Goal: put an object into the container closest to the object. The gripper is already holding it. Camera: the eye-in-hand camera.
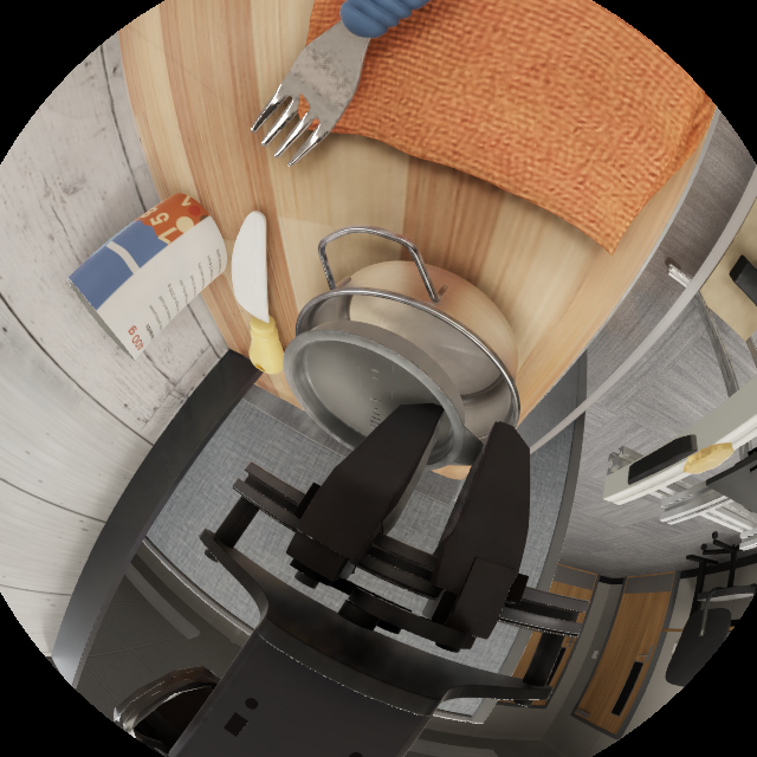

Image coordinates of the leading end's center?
(376, 396)

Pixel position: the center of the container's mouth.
(396, 391)

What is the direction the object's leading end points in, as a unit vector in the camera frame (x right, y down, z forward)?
[0.45, -0.67, 0.59]

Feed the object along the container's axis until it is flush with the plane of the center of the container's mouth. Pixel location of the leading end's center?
(394, 365)

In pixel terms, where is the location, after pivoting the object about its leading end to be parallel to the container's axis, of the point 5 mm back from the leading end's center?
(369, 408)

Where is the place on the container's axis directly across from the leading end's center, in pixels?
(381, 420)

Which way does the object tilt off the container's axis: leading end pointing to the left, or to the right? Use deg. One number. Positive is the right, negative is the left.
2.2

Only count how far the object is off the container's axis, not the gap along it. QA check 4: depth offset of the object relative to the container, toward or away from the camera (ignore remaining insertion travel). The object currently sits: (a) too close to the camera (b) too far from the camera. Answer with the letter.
a

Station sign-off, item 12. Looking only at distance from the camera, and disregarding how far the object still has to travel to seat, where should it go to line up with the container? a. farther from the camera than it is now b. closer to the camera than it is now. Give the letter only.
a

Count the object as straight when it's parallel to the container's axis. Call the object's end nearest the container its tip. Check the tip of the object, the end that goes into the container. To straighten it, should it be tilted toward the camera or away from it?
Toward the camera

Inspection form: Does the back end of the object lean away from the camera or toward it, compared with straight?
The back end leans 6.8° toward the camera.
